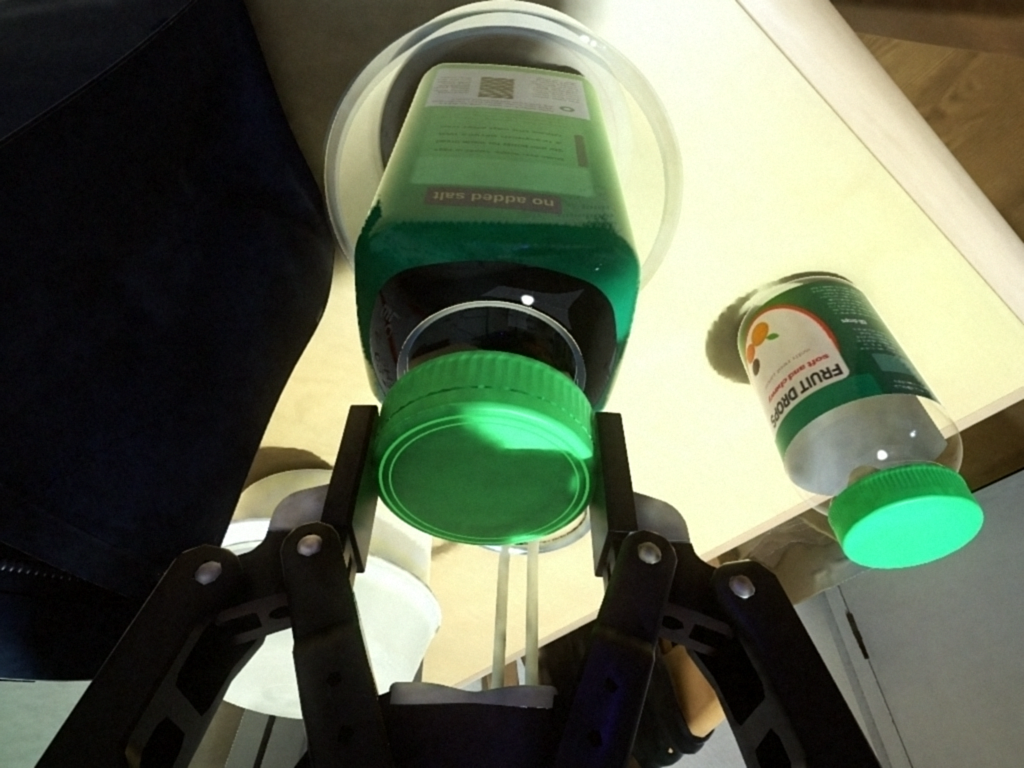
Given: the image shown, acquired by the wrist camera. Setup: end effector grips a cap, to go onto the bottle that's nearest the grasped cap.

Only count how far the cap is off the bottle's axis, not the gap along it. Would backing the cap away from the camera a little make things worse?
Yes
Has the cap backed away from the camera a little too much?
Yes
